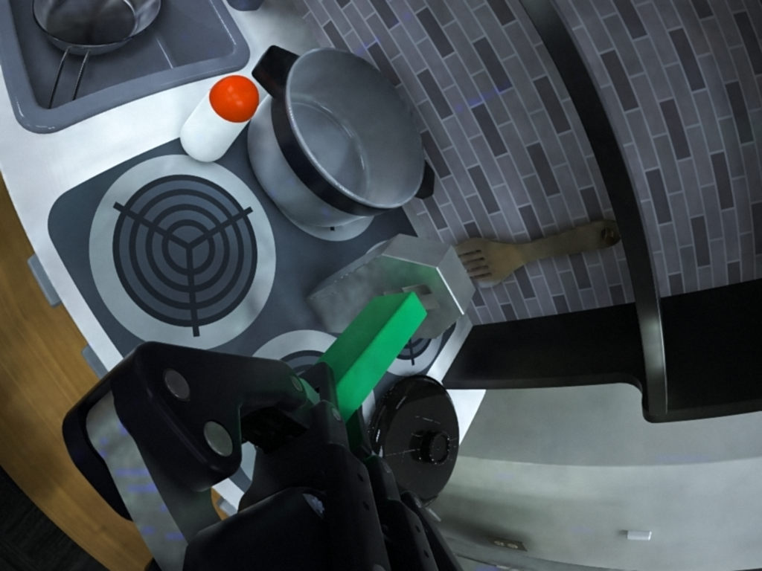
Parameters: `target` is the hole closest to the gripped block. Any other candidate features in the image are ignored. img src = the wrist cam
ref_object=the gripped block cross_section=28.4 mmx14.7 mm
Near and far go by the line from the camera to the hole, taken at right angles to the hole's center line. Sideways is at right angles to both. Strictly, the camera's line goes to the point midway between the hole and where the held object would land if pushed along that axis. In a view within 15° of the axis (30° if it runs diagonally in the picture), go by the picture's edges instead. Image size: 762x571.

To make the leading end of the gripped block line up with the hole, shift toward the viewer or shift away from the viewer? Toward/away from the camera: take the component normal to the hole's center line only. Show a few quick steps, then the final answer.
Leading end at (400, 304), hole at (410, 299)
Gap along the axis ≈ 9.7 mm
Pushed straight in, it lands at (408, 292)
Its miss has a component of 4.6 px toward the viewer
Scale that way ≈ 1.28 px/mm
Offset = 4.6 / 1.28 = 3.6 mm
Final answer: away

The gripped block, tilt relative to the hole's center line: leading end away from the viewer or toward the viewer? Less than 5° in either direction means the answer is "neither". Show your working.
Leading end at (400, 304)
50 mm back along its center line: (340, 378)
If it were straight, that would be at (346, 380)
The difference has a component of 2.2 px away from the viewer
At about 0.98 px/mm, that's 2.2 / 0.98 = 2.2 mm
Its tail end leans asin(2.2 / 50) = 3° that way, so its leading end points toward the viewer
Final answer: neither

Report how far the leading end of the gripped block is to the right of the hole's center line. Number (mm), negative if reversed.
-3.0

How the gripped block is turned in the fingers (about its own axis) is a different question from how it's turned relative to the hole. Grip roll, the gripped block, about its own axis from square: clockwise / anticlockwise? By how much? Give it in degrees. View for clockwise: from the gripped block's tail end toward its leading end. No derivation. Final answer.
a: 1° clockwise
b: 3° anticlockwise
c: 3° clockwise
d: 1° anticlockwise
c

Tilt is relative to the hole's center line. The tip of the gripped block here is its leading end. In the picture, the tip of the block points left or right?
right

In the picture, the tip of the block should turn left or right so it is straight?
left

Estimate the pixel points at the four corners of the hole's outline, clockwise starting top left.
(382, 292), (425, 282), (440, 307), (397, 314)

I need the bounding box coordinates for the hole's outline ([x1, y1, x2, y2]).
[382, 282, 440, 314]

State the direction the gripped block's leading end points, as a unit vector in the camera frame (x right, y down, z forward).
[0.53, -0.60, 0.60]

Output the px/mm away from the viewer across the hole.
1.3
